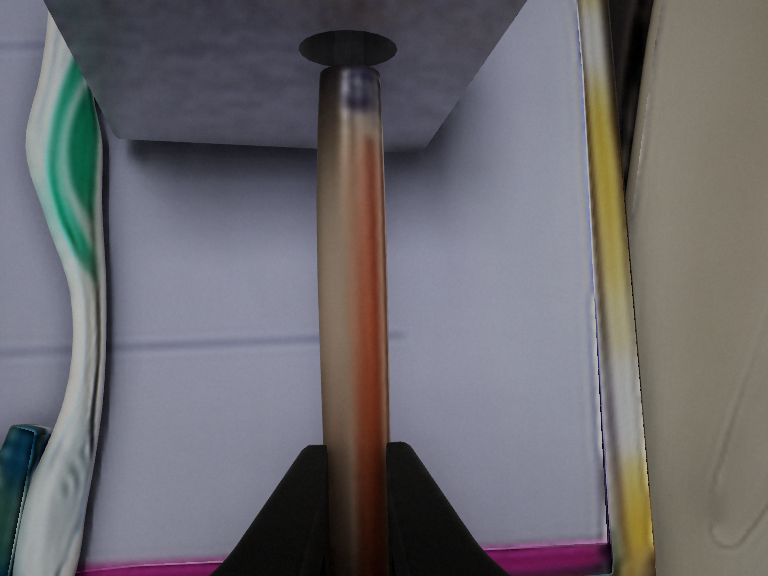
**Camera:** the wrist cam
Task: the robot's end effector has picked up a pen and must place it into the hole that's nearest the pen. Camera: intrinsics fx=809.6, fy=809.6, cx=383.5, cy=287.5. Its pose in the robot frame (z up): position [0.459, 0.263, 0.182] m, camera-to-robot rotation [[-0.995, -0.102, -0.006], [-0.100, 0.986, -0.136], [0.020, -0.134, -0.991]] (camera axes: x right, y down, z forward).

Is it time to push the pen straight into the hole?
No. Move the pen 1.9 mm toward the camera. Then guide it straight in.
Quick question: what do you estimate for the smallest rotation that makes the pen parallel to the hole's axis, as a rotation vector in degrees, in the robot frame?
[-1, 0, -1]
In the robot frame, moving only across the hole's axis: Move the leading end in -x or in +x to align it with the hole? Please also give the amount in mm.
+x, 0.3 mm
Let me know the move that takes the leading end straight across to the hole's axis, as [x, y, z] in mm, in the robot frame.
[0.3, 0.0, 1.9]
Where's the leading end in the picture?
[349, 74]
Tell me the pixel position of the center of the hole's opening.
[347, 49]
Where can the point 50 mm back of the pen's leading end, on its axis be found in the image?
[356, 402]
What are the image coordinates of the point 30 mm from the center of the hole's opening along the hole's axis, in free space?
[346, 243]
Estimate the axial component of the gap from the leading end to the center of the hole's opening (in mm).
3.2 mm
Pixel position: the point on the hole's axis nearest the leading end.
[347, 70]
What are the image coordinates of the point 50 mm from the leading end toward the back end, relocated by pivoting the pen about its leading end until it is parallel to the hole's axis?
[347, 402]
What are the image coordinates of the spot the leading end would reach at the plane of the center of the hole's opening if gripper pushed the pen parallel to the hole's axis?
[349, 55]
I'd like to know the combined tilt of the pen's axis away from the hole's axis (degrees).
2 deg
